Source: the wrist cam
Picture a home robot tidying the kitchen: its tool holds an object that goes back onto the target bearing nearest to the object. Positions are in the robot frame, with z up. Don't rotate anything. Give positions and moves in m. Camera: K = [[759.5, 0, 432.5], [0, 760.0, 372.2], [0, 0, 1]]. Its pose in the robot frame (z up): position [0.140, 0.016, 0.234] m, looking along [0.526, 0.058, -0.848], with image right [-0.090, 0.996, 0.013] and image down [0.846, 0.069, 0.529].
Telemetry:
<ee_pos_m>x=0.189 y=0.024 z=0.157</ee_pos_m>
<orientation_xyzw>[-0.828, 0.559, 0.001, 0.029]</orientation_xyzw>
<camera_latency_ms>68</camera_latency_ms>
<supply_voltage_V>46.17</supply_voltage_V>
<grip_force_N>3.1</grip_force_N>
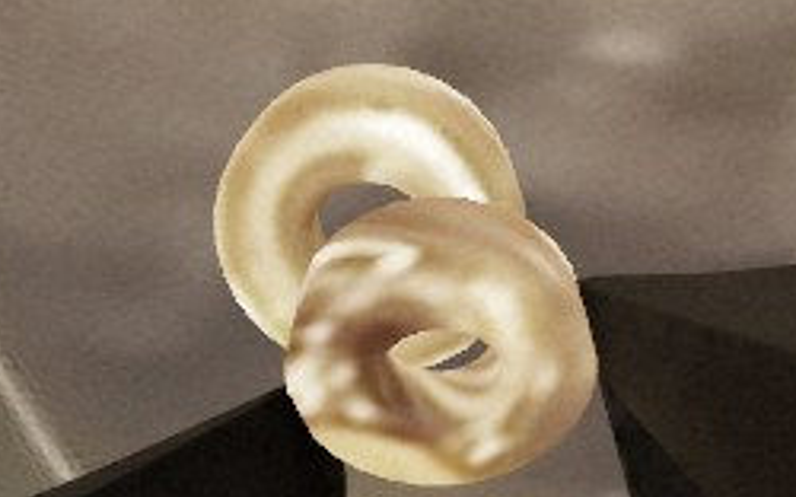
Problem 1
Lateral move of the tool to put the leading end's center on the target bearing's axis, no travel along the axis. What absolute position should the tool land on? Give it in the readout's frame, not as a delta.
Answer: x=0.184 y=0.015 z=0.157

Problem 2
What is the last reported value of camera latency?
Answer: 68 ms
